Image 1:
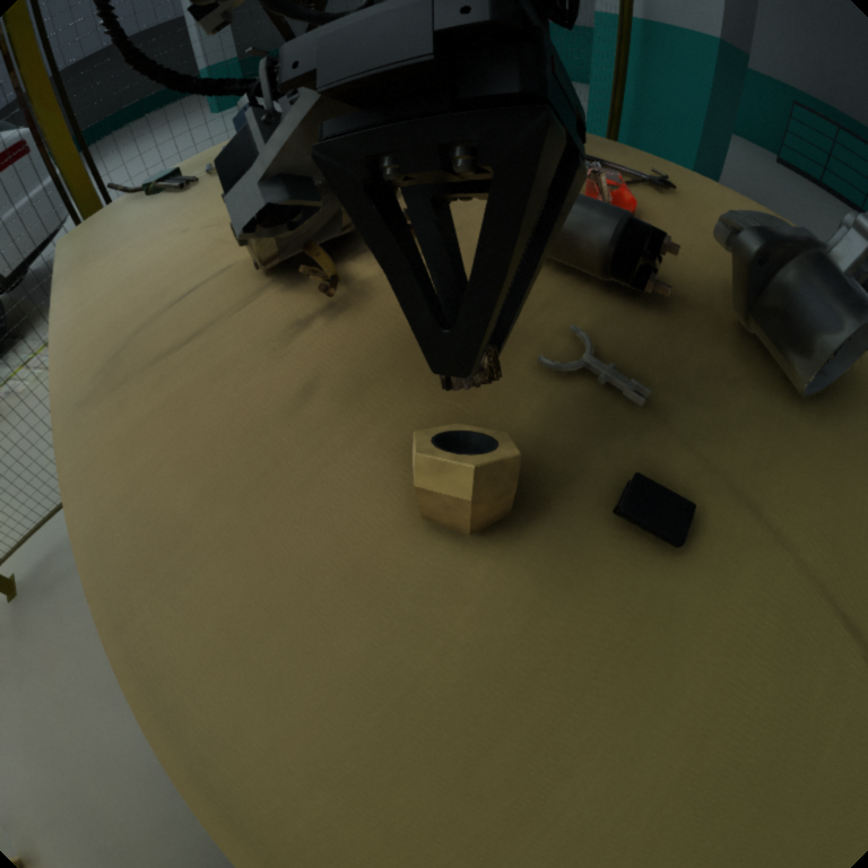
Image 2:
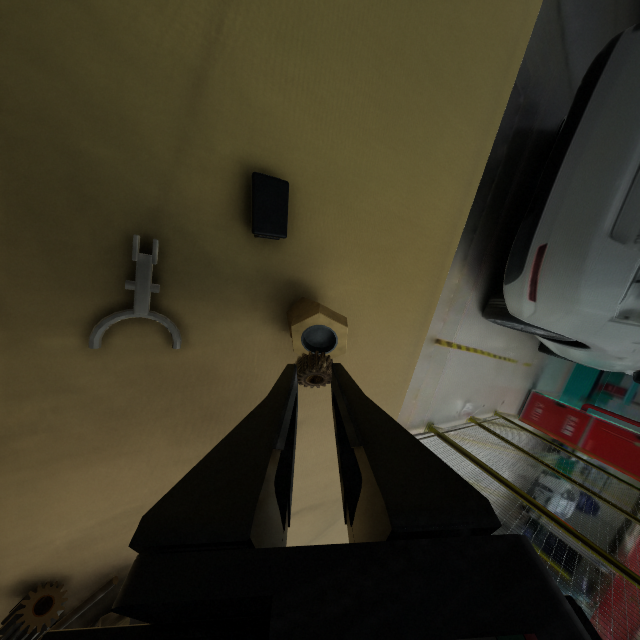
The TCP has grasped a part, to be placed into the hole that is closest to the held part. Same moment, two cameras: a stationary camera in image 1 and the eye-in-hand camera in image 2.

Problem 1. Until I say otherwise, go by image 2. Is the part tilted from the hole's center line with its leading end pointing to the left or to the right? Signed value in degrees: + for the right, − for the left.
-6.3

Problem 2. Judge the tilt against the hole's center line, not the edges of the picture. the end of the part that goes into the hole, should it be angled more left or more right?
right

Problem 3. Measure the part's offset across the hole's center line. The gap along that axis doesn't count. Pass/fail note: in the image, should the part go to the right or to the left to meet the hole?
To the right

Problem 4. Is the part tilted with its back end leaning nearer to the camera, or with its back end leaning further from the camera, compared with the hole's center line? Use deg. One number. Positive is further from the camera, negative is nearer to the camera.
14.2

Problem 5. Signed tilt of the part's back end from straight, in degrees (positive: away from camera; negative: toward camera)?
+14.2°

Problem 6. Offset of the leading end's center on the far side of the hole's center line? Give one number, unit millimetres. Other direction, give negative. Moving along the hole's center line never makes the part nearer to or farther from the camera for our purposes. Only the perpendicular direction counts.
0
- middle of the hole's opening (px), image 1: (465, 441)
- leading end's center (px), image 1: (472, 381)
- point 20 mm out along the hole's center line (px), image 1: (468, 386)
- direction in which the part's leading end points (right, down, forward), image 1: [0.23, 0.93, 0.30]
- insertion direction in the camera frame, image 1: [-0.04, 0.94, 0.34]
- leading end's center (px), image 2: (314, 362)
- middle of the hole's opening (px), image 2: (319, 340)
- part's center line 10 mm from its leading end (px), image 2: (314, 378)
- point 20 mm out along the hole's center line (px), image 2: (317, 361)
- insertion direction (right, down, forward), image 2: [0.05, -0.51, 0.86]
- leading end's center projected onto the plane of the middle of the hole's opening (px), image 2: (316, 339)
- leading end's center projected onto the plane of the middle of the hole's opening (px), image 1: (468, 440)

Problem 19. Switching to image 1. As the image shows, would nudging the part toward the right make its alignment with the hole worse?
Yes
